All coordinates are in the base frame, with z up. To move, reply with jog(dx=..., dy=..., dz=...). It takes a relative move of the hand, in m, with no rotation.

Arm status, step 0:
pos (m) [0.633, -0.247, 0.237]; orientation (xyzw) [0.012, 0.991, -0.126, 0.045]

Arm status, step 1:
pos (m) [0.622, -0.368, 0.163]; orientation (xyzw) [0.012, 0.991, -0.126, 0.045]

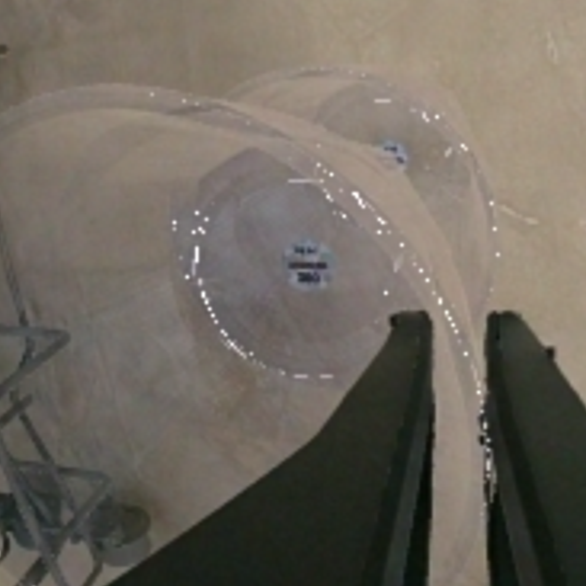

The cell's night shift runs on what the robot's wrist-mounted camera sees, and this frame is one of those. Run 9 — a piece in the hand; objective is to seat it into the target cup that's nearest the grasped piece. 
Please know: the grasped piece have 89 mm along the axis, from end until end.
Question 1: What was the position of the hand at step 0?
[0.633, -0.247, 0.237]
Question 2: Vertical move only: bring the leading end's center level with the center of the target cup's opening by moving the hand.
jog(dx=0.000, dy=0.000, dz=-0.006)
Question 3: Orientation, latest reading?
[0.012, 0.991, -0.126, 0.045]
